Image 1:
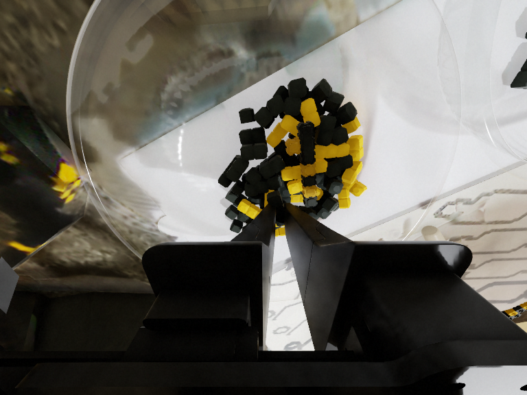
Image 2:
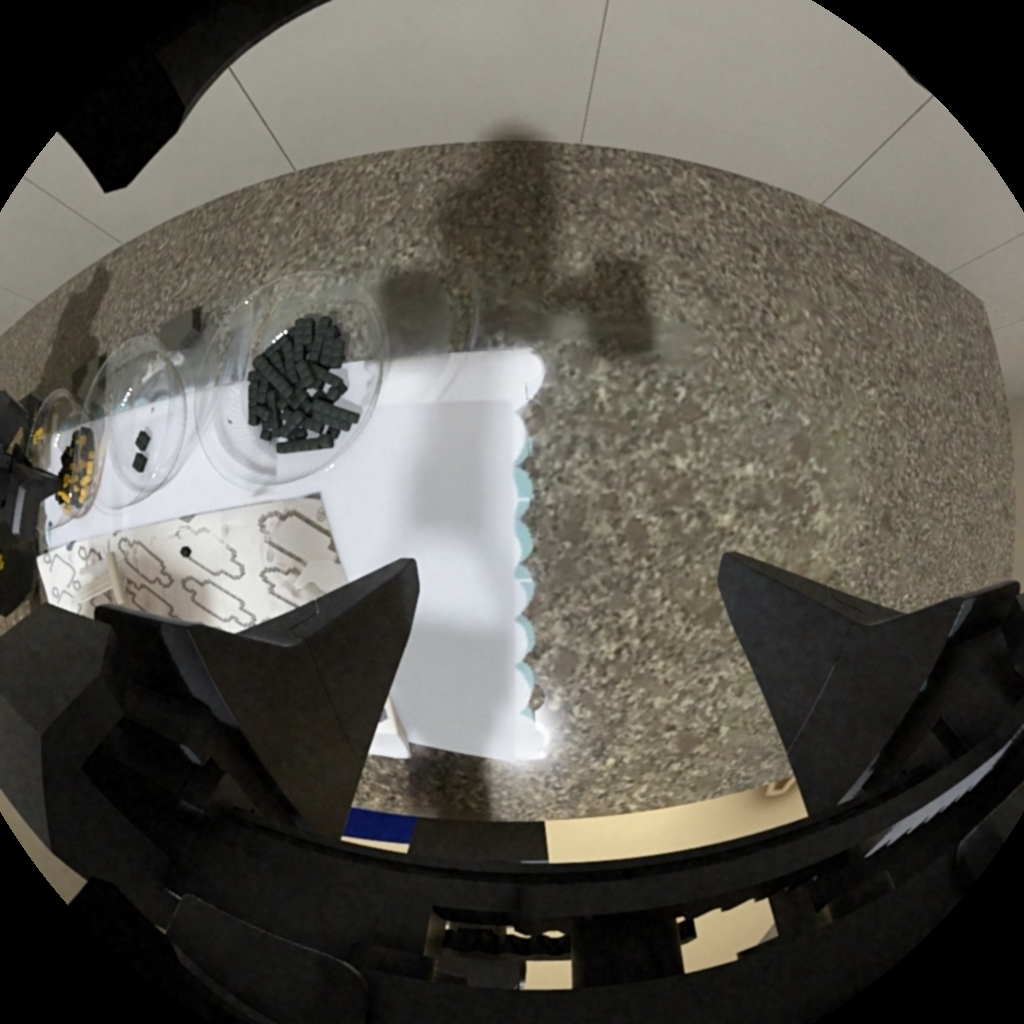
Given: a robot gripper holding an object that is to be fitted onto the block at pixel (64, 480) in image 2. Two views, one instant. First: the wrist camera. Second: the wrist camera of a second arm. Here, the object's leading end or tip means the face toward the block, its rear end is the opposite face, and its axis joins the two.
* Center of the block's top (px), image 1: (270, 203)
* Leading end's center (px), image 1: (277, 206)
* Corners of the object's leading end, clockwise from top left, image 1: (266, 193), (278, 189), (288, 218), (276, 221)
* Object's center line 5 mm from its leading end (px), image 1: (278, 210)
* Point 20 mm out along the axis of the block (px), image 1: (271, 220)
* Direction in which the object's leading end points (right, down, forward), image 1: [0.00, -0.49, 0.87]
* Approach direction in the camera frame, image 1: [-0.01, -0.47, 0.88]
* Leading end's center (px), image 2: (62, 481)
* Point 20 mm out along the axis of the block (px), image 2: (51, 480)
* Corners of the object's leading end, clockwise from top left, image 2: (61, 471), (64, 471), (63, 491), (60, 491)
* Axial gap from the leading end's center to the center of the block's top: 5.0 mm
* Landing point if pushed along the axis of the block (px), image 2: (65, 481)
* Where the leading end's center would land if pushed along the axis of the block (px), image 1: (277, 202)

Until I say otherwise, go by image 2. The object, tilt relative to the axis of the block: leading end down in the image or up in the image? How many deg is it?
Up, 1°

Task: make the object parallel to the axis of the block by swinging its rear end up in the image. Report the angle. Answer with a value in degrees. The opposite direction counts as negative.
1

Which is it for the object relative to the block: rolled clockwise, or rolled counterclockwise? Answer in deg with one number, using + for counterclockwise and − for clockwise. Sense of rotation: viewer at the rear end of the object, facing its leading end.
20

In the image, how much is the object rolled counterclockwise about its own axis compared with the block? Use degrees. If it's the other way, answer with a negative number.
20

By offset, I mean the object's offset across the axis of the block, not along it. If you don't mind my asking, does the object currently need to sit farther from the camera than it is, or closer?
farther

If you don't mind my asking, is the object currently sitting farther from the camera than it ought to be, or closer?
closer
